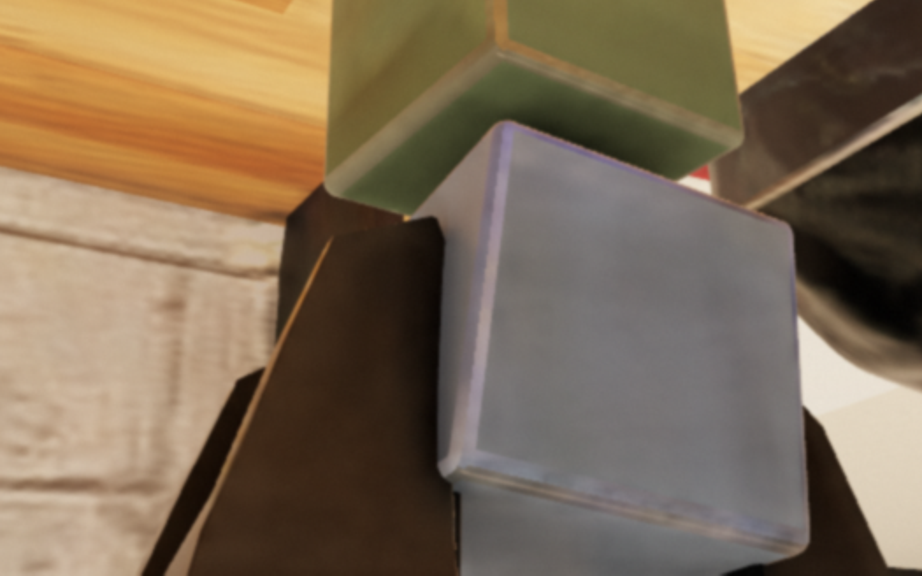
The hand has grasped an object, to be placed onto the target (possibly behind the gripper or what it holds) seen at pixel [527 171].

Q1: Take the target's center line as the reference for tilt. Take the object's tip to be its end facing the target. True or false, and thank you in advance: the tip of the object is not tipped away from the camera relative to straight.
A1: False

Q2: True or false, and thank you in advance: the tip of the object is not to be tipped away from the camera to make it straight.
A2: True

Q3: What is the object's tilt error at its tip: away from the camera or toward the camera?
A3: The tip is off by 7° away from the camera.

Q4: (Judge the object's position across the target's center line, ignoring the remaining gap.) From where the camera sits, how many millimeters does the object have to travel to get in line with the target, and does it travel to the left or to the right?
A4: 2.9 mm, to the left

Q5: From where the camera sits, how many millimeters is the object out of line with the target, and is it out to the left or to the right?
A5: 2.9 mm, to the right

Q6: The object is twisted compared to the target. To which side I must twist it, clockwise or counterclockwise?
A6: Clockwise

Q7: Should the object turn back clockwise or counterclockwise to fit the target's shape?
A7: clockwise

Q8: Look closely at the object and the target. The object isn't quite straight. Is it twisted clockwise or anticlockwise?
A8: anticlockwise

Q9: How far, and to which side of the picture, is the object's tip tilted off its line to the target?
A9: 4° to the right

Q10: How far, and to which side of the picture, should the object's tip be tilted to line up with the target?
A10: 4° to the left
